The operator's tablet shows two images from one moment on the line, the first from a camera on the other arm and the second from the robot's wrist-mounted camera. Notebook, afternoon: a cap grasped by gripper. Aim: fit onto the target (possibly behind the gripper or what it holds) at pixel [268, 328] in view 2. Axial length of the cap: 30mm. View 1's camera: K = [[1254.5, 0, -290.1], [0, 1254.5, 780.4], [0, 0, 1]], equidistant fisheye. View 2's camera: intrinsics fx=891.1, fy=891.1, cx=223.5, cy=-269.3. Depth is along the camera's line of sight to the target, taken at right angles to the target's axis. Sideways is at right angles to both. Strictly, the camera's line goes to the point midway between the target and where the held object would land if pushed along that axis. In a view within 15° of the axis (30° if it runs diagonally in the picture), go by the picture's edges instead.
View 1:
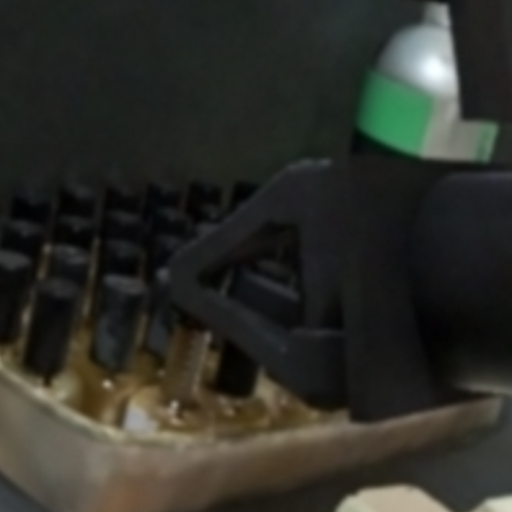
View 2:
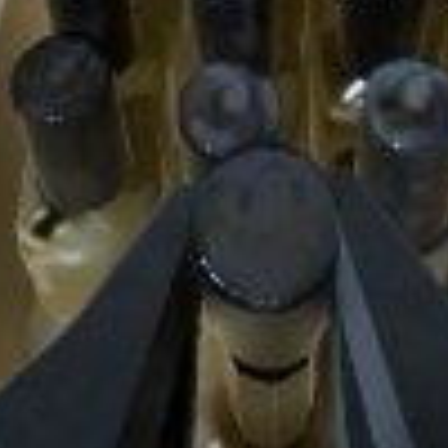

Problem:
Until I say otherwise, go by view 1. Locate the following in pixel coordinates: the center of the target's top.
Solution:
(193, 325)
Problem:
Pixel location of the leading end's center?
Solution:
(190, 312)
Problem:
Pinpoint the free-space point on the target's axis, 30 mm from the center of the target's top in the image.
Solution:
(213, 240)
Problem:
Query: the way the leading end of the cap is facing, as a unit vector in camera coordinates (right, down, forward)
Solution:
[-0.10, 0.60, 0.79]
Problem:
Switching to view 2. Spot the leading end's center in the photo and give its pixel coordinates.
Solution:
(268, 293)
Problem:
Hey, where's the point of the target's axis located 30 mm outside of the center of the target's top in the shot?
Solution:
(264, 215)
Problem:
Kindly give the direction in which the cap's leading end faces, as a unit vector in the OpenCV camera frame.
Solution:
[0.05, 0.70, 0.71]
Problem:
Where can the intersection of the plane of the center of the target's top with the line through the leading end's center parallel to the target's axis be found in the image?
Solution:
(268, 304)
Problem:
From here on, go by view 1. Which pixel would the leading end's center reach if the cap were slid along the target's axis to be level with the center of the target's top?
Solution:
(187, 321)
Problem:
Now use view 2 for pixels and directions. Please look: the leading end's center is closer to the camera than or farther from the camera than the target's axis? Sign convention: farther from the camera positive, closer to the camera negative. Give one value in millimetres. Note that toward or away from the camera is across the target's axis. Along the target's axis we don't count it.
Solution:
2.6
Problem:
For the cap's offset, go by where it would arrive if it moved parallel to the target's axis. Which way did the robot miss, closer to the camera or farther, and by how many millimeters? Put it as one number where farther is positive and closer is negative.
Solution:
+2.6 mm
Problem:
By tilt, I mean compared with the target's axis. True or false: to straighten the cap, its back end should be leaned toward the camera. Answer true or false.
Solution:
false
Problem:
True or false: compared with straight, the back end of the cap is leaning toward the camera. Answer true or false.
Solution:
true
